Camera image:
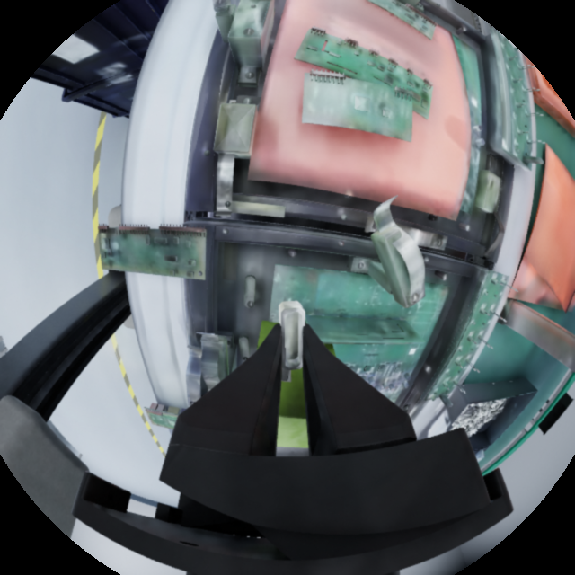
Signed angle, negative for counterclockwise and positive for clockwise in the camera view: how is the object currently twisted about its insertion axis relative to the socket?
-9°
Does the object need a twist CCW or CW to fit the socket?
It needs a 9° twist CW.
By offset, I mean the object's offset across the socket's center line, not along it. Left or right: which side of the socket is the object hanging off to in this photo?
right
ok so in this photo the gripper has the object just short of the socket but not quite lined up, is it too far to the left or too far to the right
too far to the right
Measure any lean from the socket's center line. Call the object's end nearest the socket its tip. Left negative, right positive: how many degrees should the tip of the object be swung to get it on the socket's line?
-8°
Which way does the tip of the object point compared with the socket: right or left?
Right
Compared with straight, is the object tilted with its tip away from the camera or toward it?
It's tilted with its tip toward the camera.
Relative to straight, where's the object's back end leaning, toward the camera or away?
It's leaning away from the camera.
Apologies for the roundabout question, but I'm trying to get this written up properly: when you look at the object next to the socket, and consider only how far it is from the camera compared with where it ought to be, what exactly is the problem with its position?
It's too close to the camera
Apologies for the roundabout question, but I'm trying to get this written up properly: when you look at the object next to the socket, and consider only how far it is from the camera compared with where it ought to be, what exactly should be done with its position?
Move it farther from the camera
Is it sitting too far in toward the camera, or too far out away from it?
Too far in toward the camera
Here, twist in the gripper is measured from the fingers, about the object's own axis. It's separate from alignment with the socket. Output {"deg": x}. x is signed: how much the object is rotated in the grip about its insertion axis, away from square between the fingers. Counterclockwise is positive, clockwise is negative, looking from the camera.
{"deg": 9}
